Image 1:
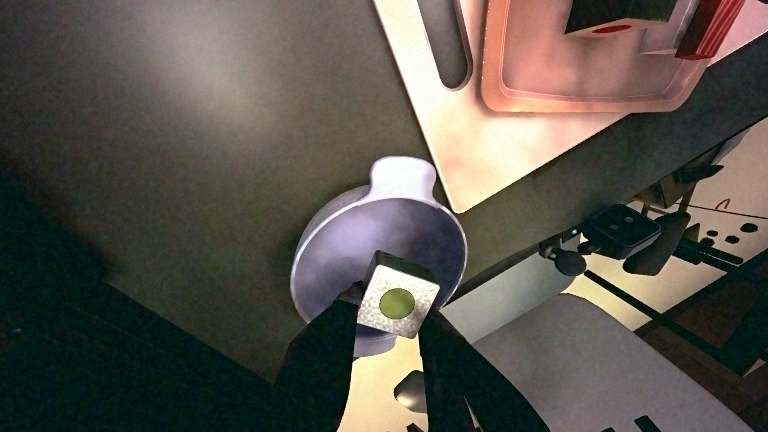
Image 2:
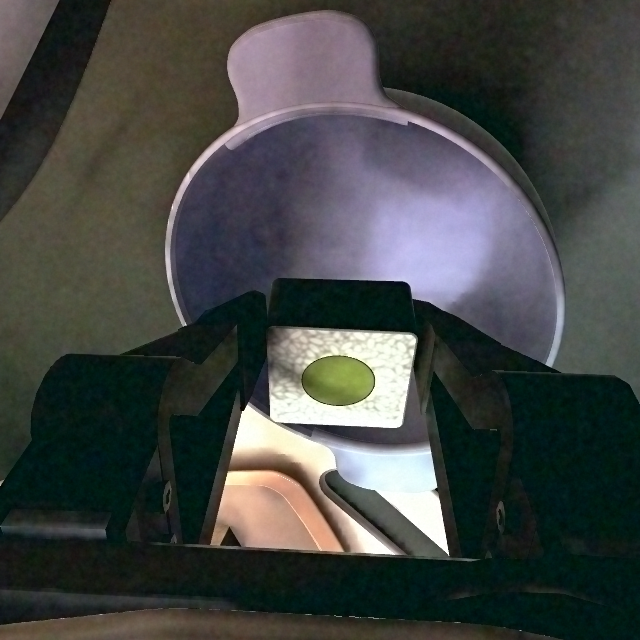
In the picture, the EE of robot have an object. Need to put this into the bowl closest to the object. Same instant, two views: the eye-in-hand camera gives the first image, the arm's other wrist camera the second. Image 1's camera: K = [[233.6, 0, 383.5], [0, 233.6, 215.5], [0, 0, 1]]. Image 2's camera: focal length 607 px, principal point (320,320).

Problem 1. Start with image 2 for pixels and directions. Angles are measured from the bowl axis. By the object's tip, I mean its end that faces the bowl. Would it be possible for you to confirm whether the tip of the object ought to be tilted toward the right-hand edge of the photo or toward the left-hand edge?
It ought to be tilted toward the right-hand edge.

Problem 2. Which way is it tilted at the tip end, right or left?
left

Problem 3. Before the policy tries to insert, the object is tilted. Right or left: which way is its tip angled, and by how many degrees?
Left, 16 degrees

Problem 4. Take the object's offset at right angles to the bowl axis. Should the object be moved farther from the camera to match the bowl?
No

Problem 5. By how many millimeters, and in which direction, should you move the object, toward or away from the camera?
3 mm toward the camera

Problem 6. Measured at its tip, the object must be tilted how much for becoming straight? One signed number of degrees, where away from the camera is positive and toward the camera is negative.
+2°

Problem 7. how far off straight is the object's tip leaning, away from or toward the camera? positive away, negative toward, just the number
-2°
